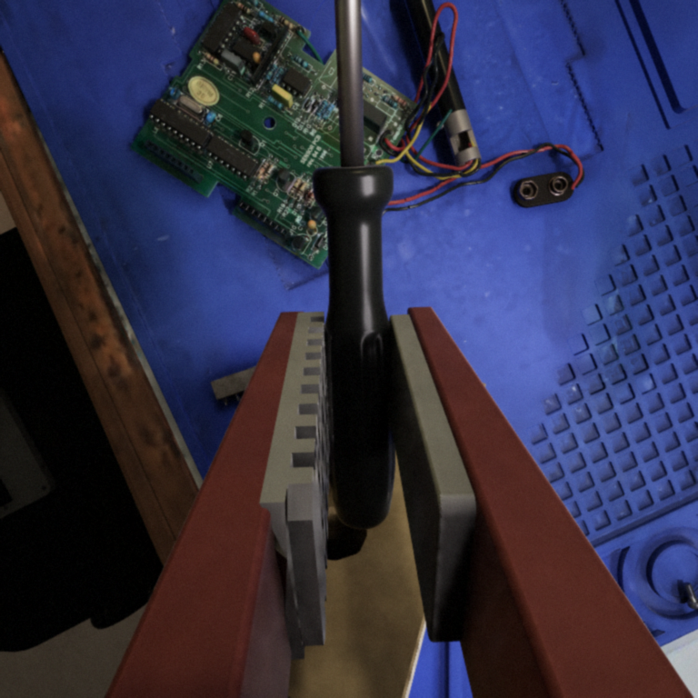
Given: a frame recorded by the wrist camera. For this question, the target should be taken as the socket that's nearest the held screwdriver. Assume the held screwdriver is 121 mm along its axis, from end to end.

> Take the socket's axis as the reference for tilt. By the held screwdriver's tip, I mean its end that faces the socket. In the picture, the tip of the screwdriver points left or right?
right
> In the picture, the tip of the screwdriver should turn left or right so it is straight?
left
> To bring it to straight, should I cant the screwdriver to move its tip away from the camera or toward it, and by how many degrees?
Tip away from the camera, 3.4°
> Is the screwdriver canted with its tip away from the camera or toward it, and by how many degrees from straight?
Tip toward the camera, 3.4°
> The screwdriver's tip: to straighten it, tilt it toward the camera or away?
Away, by 3.4°.
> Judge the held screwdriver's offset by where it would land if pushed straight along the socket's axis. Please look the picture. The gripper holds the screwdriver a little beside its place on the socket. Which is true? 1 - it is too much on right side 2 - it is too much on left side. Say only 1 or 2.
1
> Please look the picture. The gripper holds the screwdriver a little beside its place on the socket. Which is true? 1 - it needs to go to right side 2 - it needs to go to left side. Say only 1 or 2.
2
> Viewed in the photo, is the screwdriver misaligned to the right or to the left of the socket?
Right
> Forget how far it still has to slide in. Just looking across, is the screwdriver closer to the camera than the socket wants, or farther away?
closer
